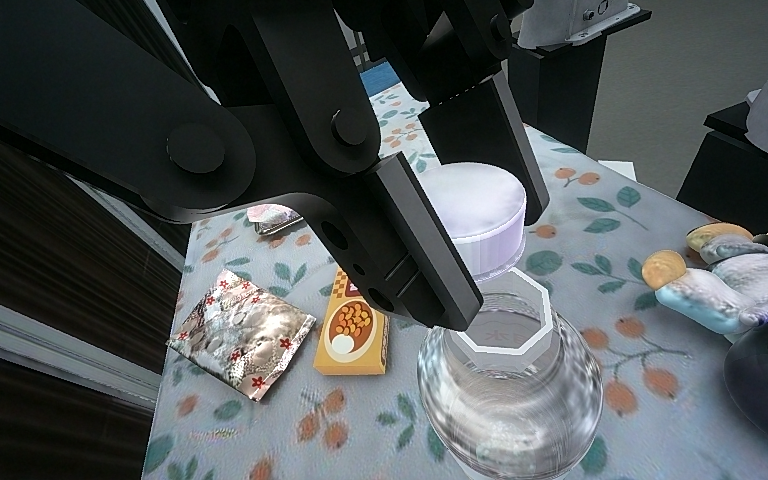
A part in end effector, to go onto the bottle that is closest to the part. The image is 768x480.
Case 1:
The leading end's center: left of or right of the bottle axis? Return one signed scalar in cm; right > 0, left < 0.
-0.69

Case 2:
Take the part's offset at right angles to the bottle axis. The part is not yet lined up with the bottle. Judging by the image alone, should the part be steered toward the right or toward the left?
Toward the right

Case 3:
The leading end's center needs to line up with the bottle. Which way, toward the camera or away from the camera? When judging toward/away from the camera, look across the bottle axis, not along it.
Toward

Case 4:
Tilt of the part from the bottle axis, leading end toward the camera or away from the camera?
Toward

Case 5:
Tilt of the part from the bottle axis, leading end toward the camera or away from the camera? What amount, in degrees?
Toward, 4.8 degrees

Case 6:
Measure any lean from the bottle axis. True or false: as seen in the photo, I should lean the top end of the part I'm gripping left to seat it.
True
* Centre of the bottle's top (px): (496, 306)
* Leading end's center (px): (458, 238)
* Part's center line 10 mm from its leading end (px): (455, 207)
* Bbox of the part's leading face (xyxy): [397, 202, 524, 287]
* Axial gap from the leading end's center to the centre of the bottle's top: 1.23 cm
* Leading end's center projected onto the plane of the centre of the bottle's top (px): (463, 267)
